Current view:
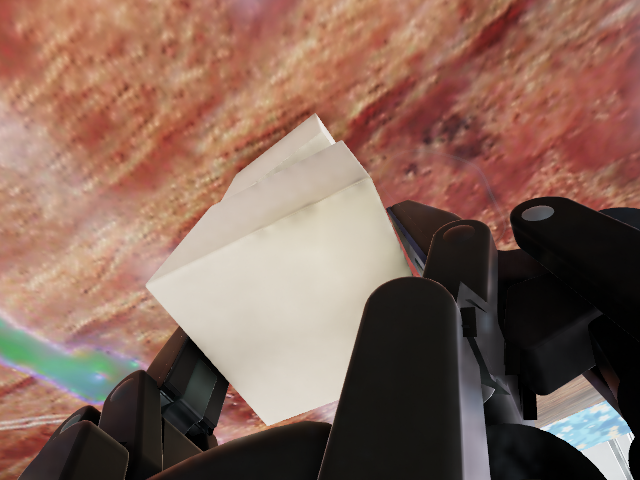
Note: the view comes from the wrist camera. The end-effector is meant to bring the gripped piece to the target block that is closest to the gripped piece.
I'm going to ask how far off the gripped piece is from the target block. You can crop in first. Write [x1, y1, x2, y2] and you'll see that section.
[160, 50, 490, 380]
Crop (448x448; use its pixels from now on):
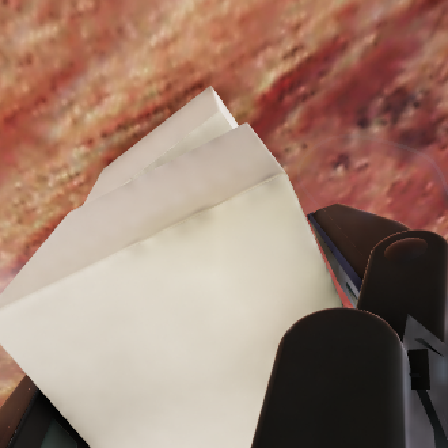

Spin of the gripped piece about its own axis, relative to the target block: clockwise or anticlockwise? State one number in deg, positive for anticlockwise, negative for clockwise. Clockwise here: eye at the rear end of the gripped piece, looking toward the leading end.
-10

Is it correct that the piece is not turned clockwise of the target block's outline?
No

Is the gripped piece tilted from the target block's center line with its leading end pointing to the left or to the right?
Right

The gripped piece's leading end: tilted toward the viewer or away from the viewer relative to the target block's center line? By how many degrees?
Away, 4°

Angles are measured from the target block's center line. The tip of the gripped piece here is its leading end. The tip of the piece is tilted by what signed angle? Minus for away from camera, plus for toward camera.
-4°

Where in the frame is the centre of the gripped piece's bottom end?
x=200, y=251

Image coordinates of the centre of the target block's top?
x=200, y=239

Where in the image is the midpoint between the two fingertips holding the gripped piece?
x=200, y=293

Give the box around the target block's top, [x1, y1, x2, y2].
[69, 108, 321, 339]

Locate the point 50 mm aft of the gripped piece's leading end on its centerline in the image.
x=200, y=346

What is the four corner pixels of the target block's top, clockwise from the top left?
x=69, y=223, x=220, y=108, x=321, y=254, x=185, y=339

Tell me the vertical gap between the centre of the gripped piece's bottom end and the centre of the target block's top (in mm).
8.4 mm

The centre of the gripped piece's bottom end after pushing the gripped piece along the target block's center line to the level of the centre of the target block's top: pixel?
x=200, y=239

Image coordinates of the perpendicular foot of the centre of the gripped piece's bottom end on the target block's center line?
x=201, y=251

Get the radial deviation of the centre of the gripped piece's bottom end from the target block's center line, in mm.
0.3 mm
